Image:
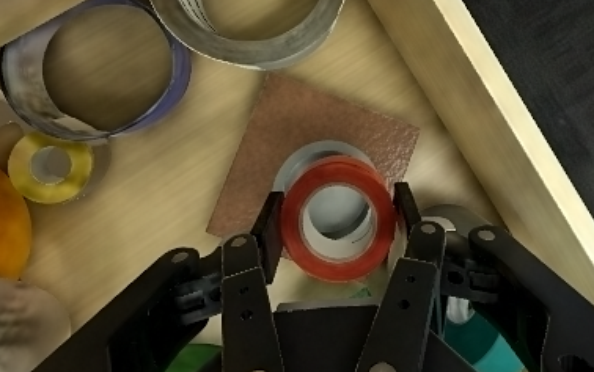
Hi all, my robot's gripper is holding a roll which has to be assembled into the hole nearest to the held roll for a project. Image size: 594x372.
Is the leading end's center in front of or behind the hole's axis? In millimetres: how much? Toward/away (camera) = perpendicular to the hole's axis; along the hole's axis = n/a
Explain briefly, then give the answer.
Leading end at (339, 207), hole at (327, 195)
Gap along the axis ≈ 31.4 mm
Pushed straight in, it lands at (334, 189)
Its miss has a component of 4.5 px toward the viewer
Scale that way ≈ 1.64 px/mm
Offset = 4.5 / 1.64 = 2.7 mm
Answer: In front, 2.7 mm
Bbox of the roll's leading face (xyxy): [288, 155, 391, 260]
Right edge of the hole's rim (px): (371, 185)
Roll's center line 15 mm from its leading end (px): (338, 218)
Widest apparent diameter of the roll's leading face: 106 px
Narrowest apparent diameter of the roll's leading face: 103 px
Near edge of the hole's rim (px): (318, 151)
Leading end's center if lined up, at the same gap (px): (330, 215)
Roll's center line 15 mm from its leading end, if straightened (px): (342, 219)
